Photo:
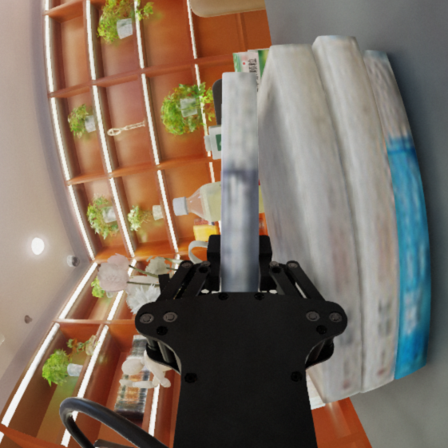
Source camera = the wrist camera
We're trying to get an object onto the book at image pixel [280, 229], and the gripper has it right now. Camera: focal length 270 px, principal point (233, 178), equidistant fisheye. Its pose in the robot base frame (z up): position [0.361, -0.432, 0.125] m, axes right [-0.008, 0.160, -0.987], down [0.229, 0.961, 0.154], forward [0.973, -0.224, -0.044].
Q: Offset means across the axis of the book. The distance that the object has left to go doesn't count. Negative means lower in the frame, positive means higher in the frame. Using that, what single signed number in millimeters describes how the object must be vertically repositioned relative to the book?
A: +8 mm
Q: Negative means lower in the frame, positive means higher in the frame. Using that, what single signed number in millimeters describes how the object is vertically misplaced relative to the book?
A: -8 mm
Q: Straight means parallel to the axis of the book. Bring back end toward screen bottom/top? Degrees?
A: Toward screen bottom, 9°
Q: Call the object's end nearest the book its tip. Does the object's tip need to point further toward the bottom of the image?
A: No
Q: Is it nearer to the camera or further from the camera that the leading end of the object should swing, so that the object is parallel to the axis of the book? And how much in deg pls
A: 0°
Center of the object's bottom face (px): (249, 244)
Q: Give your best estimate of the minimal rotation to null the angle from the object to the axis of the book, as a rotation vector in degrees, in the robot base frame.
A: [-9, 0, 0]
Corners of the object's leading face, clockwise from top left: (256, 72), (254, 416), (244, 325), (244, 142)
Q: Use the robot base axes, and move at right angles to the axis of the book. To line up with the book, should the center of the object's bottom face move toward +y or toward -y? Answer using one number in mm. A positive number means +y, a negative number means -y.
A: -8
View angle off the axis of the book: 79°
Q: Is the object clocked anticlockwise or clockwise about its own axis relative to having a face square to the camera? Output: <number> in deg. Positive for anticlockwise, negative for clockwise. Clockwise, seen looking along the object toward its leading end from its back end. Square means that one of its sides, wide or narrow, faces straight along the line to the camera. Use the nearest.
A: -7
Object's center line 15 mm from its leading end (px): (232, 244)
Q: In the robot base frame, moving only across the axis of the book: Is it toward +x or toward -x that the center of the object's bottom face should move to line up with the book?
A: -x
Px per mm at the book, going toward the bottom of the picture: 1.2
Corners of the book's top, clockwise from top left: (270, 45), (324, 404), (280, 320), (249, 122)
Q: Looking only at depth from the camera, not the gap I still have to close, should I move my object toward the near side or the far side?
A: Toward the near side.
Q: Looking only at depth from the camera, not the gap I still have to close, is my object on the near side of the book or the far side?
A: It's on the far side.
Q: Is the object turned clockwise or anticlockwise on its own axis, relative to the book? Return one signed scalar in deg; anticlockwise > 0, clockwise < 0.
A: 1
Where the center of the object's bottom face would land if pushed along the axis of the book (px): (278, 239)
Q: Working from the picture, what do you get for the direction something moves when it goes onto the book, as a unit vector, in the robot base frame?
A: [0.00, 0.00, -1.00]
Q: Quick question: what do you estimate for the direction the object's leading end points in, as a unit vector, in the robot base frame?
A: [-0.01, 0.16, -0.99]
